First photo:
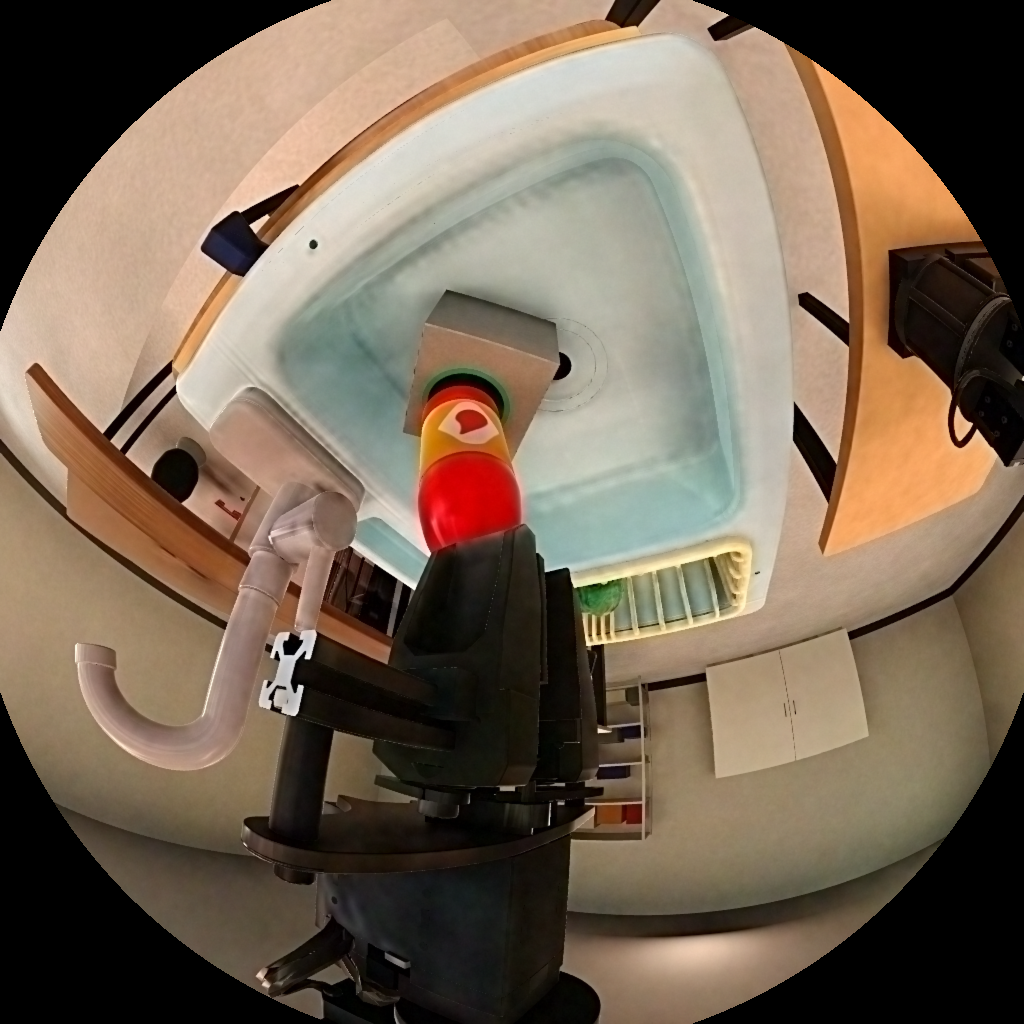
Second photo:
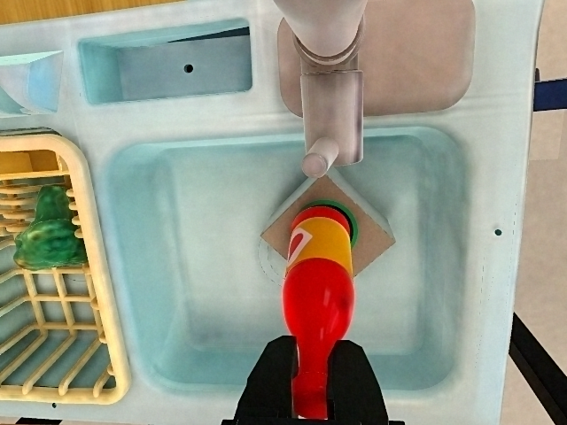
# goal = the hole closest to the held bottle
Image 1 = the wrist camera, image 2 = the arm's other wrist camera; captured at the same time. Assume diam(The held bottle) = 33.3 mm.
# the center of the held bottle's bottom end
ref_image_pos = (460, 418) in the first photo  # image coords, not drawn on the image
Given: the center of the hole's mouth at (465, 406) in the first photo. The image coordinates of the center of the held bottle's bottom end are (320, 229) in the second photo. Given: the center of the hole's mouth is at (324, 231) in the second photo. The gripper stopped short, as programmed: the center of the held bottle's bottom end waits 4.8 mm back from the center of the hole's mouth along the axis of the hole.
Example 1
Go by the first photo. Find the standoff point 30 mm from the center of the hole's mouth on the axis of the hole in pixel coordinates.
(454, 452)
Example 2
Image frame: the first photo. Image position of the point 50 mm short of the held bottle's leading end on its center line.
(468, 494)
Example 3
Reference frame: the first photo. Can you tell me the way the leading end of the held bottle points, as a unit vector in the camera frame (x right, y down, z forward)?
[-0.16, -0.69, 0.70]
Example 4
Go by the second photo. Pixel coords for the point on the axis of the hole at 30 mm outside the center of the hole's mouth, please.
(322, 251)
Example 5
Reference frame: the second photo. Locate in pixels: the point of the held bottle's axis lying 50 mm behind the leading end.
(318, 288)
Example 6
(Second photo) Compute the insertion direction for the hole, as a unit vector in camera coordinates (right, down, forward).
[0.13, -0.29, 0.95]
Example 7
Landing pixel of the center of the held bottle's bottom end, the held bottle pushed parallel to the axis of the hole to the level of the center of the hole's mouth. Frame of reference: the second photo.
(320, 226)
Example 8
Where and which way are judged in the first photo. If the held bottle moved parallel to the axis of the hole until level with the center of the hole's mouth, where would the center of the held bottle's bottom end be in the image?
(462, 412)
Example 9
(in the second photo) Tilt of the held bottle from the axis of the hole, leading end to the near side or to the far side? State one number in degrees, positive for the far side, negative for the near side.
-14.0
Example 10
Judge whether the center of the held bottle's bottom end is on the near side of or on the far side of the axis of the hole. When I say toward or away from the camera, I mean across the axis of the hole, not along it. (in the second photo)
Near side
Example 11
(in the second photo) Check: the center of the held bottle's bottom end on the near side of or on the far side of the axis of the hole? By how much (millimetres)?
Near side, 3 mm
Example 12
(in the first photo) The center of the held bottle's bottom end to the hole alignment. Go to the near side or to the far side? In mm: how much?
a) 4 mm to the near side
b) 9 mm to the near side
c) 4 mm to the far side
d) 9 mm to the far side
a
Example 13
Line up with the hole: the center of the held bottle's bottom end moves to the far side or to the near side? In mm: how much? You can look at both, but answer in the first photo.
Near side, 4 mm
